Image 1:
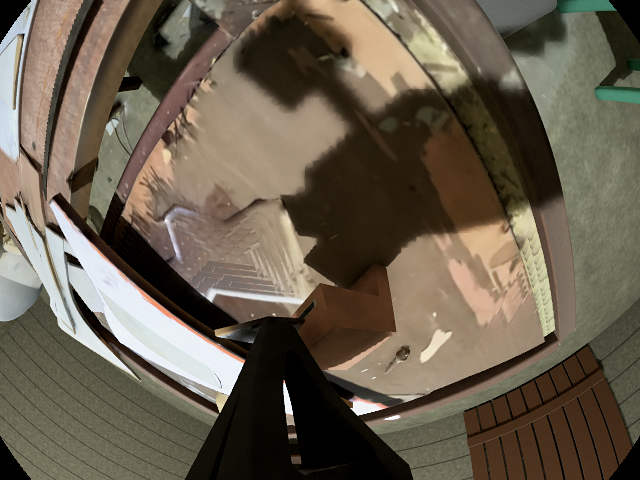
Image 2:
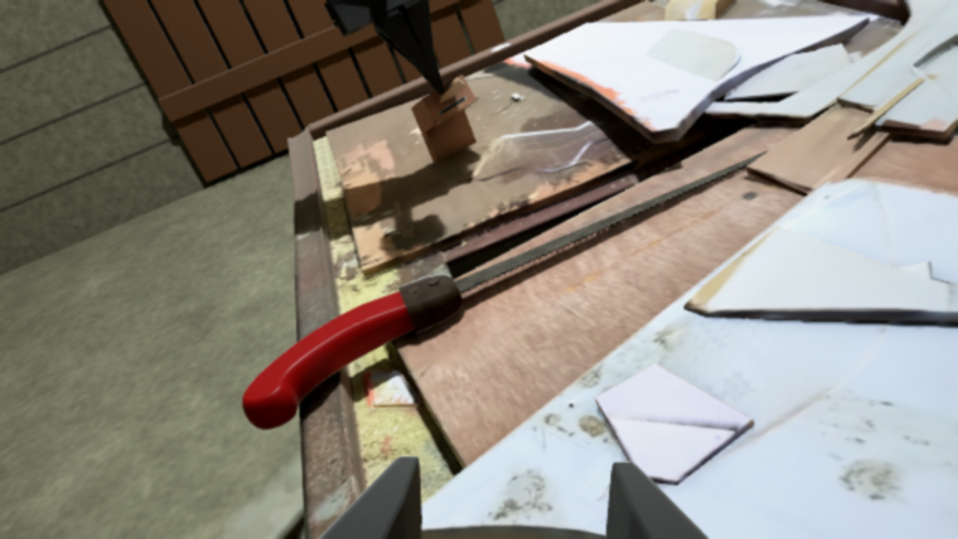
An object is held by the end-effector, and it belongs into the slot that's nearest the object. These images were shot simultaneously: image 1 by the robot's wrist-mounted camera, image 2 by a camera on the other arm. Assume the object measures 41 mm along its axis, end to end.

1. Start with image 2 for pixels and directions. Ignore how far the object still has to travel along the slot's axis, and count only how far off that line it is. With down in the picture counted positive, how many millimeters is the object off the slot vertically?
-5.7 mm
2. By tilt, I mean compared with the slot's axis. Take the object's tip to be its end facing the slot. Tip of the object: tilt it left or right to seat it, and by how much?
Left by 4°
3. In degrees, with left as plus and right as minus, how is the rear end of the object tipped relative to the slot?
+4°
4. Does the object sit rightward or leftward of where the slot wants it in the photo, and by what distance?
Leftward, 3.7 mm
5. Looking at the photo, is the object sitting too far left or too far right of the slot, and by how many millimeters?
Too far left, 3.7 mm
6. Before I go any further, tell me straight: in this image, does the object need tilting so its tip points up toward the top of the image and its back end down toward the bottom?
Yes
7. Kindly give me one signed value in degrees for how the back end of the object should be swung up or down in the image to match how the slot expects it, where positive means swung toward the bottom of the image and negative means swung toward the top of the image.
+11°
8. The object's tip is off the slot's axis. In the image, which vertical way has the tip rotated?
Down
